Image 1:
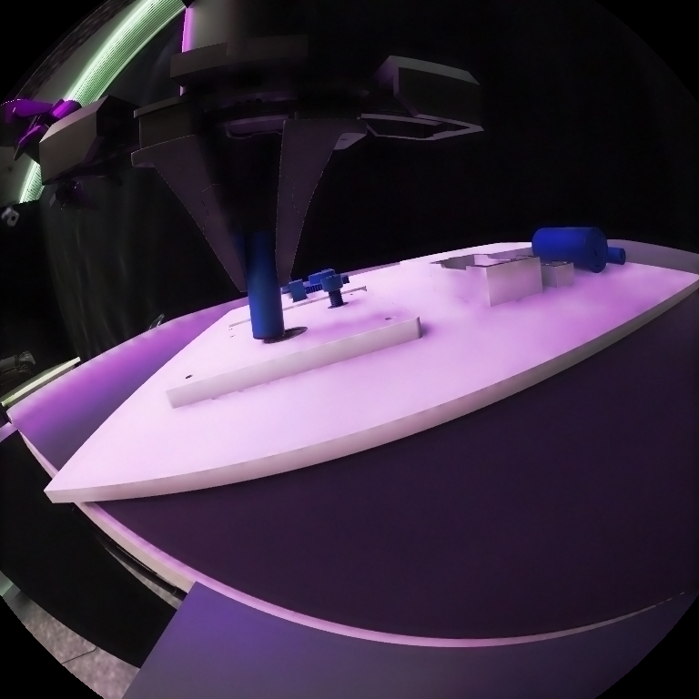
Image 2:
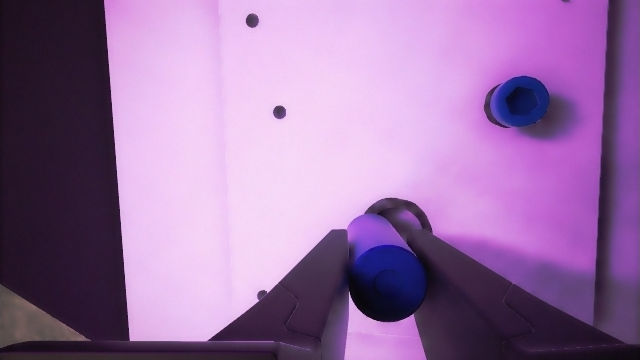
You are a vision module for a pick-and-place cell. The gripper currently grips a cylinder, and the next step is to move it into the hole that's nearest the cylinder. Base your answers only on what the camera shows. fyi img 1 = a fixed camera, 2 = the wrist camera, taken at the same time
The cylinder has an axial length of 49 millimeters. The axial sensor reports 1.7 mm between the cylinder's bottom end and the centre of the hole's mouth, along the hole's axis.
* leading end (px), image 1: [269, 336]
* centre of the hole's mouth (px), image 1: [285, 334]
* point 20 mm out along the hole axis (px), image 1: [273, 294]
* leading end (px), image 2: [369, 238]
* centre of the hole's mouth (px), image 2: [395, 234]
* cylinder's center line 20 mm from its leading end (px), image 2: [375, 252]
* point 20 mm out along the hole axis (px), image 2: [391, 251]
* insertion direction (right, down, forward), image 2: [0.22, -0.11, 0.97]
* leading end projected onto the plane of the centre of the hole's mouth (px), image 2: [370, 237]
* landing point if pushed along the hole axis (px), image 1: [270, 339]

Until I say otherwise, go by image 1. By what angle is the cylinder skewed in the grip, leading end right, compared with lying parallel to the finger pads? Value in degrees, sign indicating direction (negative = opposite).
0

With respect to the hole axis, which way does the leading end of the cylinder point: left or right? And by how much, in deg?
left, 11 degrees

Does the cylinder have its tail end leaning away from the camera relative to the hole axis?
yes
